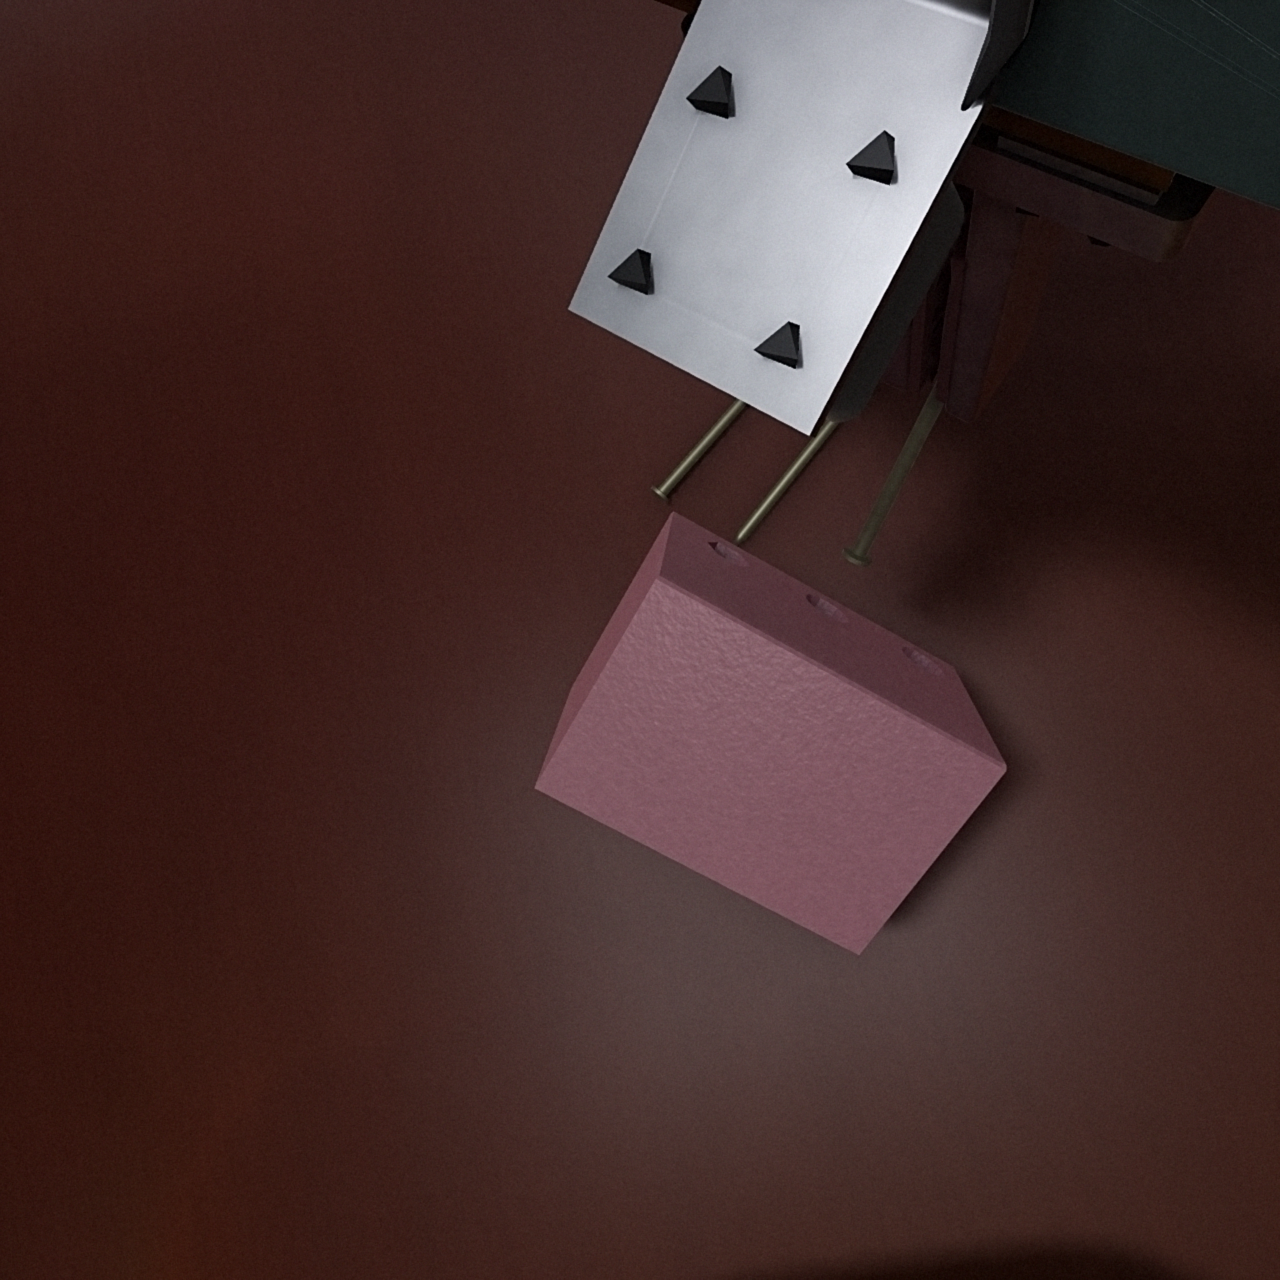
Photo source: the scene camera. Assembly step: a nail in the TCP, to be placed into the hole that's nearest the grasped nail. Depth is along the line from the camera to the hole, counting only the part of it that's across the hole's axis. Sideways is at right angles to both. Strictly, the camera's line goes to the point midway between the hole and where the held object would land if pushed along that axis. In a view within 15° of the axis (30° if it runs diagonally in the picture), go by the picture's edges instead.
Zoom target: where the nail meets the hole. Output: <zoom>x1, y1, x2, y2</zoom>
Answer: <zoom>710, 370, 1000, 660</zoom>
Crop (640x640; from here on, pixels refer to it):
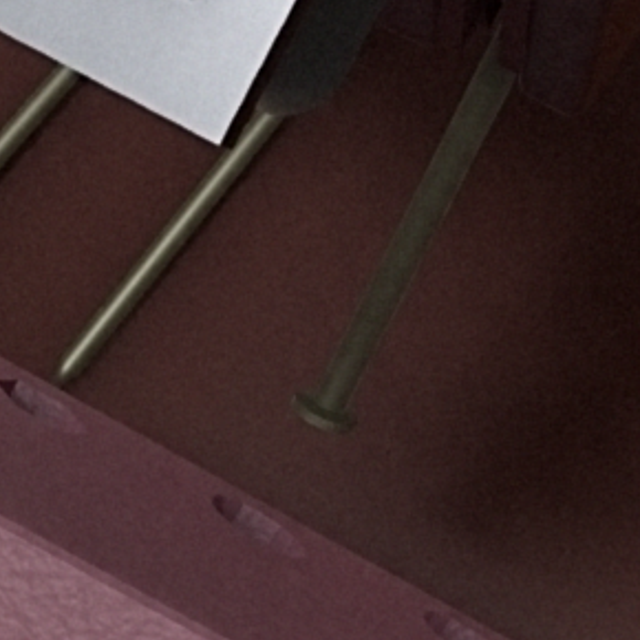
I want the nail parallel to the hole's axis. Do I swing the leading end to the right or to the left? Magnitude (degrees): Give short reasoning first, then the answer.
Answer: Leading end at (322, 416)
30 mm back along its center line: (482, 100)
If it were straight, that would be at (522, 114)
The difference has a component of 40.6 px to the left
At about 12.3 px/mm, that's 40.6 / 12.3 = 3.3 mm
Its back end leans asin(3.3 / 30) = 6° that way, so its leading end points to the right
Answer: left, 6°
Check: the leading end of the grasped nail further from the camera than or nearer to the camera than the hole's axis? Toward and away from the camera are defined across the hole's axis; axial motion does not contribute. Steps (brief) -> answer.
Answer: Leading end at (322, 416), hole at (258, 526)
Gap along the axis ≈ 12.3 mm
Pushed straight in, it lands at (246, 531)
Its miss has a component of 10.5 px nearer to the camera
Scale that way ≈ 2.67 px/mm
Offset = 10.5 / 2.67 = 3.9 mm
Answer: nearer
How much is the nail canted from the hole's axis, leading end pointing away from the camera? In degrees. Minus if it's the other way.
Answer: 9
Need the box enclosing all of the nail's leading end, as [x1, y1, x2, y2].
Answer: [291, 399, 353, 434]
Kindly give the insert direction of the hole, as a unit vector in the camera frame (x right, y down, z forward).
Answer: [-0.47, 0.81, 0.36]
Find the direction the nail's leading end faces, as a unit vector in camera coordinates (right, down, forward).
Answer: [-0.33, 0.82, 0.47]
